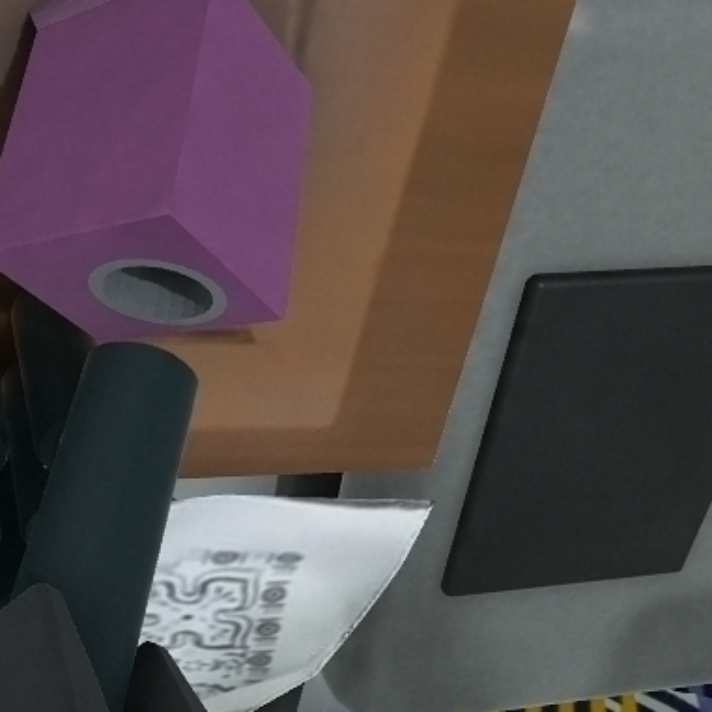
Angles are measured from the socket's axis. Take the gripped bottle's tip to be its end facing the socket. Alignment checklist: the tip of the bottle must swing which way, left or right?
left

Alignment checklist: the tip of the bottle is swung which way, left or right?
right

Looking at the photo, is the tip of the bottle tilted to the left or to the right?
To the right.

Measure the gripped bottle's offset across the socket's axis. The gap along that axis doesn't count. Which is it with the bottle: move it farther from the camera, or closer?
Move it farther from the camera, 2.7 mm.

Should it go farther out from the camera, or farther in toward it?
Farther out from the camera, 2.7 mm.

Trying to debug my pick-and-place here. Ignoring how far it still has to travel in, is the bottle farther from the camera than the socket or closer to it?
Closer

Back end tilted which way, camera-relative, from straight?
Toward the camera.

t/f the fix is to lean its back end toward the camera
false

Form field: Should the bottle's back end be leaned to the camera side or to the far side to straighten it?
The back end should be leaned 8° to the far side.
